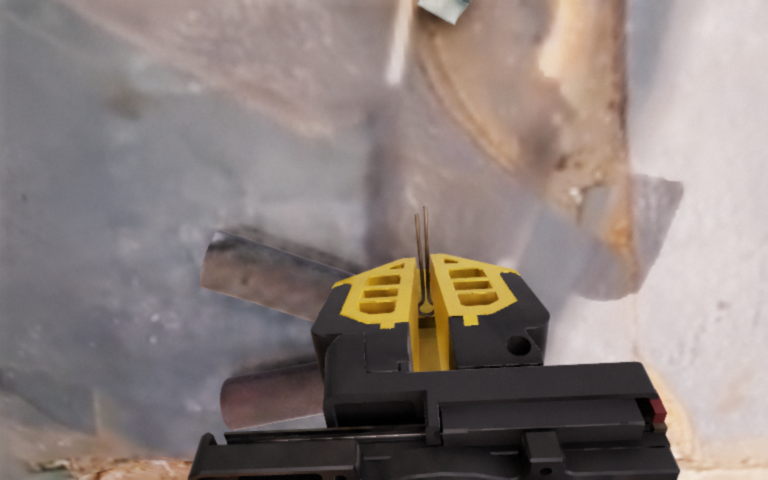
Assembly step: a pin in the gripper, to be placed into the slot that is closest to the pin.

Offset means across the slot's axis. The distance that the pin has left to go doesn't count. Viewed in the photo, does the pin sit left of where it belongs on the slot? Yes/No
Yes
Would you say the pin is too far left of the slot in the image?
Yes
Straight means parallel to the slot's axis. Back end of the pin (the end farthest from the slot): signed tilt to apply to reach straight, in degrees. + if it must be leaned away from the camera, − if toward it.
-9°
